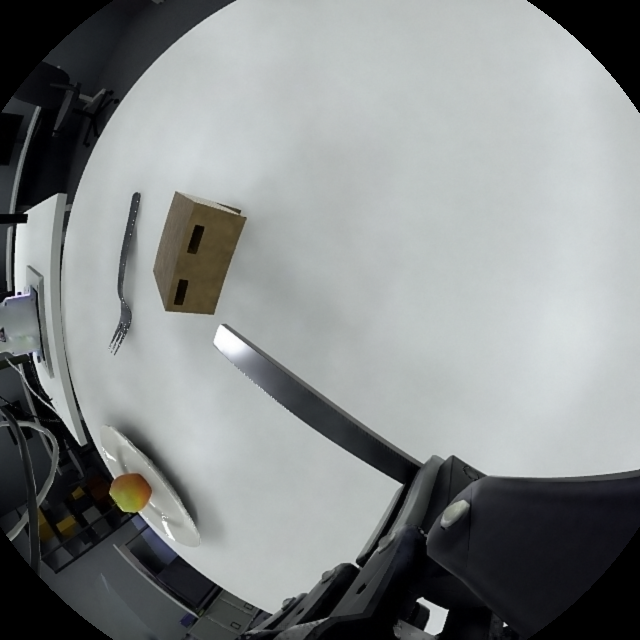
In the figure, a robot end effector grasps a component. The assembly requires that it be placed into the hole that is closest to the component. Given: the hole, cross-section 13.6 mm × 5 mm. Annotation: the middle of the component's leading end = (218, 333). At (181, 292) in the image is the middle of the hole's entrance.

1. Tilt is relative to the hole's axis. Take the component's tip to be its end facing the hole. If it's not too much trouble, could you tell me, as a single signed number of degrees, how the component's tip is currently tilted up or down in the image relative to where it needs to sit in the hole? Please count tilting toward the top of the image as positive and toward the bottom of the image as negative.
+11°
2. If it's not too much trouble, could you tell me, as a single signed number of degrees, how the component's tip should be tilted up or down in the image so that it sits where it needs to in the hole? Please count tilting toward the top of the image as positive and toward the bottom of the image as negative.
-11°
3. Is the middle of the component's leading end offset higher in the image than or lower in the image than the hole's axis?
Lower
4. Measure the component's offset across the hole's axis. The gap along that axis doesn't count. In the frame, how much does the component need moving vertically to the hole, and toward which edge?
4.9 mm, toward the top edge
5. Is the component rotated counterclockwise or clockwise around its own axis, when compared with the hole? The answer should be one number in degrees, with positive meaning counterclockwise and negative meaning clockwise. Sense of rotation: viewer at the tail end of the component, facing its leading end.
-4
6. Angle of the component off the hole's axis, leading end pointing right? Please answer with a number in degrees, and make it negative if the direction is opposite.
-17
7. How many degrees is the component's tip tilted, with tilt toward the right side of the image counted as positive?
-17°
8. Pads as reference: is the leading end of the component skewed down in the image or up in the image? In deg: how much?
0 degrees
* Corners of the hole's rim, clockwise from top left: (179, 279), (189, 280), (182, 305), (173, 304)
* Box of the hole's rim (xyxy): [173, 279, 189, 305]
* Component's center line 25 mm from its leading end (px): (263, 370)
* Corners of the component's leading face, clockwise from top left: (220, 323), (225, 322), (217, 343), (212, 344)
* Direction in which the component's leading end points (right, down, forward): [-0.81, -0.51, 0.31]
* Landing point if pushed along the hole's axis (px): (195, 295)
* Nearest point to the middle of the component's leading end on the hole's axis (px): (200, 331)
